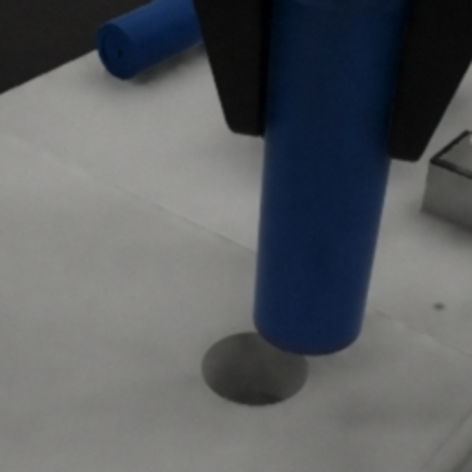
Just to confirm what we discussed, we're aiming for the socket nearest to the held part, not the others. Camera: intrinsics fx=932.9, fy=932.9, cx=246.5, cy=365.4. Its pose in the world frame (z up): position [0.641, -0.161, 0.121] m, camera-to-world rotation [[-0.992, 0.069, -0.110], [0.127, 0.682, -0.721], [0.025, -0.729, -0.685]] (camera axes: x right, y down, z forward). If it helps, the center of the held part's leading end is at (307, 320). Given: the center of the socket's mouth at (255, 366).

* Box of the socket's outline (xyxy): [201, 332, 308, 404]
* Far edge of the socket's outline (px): (258, 331)
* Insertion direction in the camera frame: [-0.03, 0.73, 0.68]
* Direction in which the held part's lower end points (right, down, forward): [-0.03, 0.72, 0.70]
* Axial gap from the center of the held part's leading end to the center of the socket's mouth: 13 mm
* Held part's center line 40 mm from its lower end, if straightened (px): (331, 59)
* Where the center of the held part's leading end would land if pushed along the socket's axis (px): (301, 383)
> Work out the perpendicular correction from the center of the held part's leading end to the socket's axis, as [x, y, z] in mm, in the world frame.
[6.6, -4.5, 0.0]
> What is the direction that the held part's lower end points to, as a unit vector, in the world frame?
[0.01, -0.02, -1.00]
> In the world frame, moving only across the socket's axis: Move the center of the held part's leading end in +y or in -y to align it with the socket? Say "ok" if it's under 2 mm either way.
-y
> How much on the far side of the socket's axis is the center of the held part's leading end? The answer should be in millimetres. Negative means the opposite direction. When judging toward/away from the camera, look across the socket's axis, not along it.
-3
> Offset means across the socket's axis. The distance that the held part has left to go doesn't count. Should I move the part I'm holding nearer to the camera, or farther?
I should move it farther.
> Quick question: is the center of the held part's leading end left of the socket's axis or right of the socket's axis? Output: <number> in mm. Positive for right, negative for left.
7
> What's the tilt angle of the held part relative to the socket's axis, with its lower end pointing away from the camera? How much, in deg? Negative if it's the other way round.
1
